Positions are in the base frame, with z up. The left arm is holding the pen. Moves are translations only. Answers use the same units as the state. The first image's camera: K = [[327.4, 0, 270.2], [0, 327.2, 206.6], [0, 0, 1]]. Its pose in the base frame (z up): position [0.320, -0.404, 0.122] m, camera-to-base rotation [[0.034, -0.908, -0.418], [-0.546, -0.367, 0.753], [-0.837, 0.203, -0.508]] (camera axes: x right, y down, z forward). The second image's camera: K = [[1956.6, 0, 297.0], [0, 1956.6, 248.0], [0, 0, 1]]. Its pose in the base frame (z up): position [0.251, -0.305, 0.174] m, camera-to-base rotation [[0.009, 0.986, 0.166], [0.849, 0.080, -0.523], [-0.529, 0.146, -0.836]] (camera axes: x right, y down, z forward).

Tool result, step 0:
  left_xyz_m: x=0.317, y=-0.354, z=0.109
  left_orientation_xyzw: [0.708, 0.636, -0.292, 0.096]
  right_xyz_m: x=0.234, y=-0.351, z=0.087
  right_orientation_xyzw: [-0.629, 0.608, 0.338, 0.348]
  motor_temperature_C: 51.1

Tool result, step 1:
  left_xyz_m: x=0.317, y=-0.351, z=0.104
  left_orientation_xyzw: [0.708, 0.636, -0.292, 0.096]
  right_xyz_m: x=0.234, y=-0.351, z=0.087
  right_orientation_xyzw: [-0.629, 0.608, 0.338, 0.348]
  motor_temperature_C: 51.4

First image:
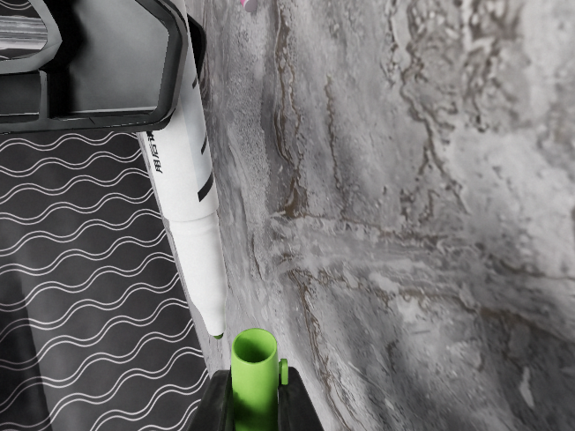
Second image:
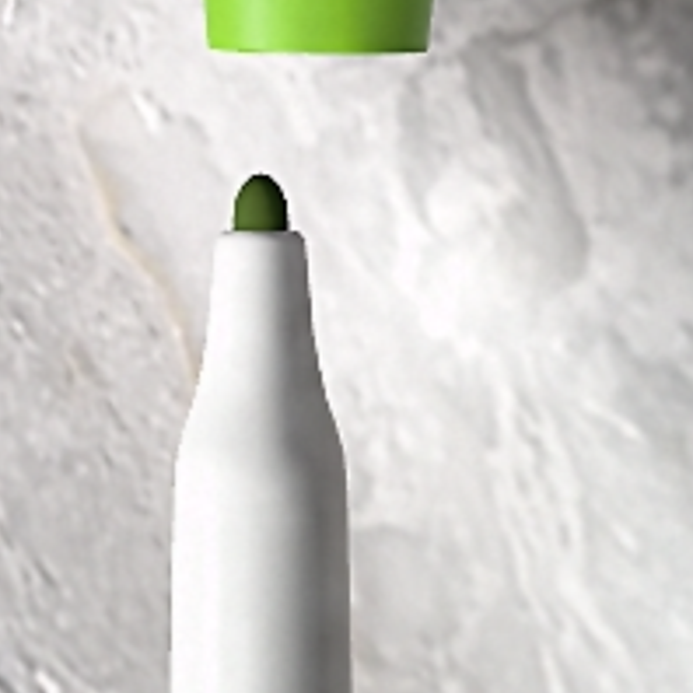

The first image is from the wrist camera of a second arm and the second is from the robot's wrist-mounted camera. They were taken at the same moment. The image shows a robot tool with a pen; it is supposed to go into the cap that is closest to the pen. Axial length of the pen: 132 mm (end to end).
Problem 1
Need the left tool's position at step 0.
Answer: x=0.317, y=-0.354, z=0.109
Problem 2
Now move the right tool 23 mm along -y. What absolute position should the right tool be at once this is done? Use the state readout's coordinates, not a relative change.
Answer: x=0.234, y=-0.374, z=0.087
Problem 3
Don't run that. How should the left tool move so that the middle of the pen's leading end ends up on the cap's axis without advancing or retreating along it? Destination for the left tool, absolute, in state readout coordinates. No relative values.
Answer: x=0.317, y=-0.353, z=0.096
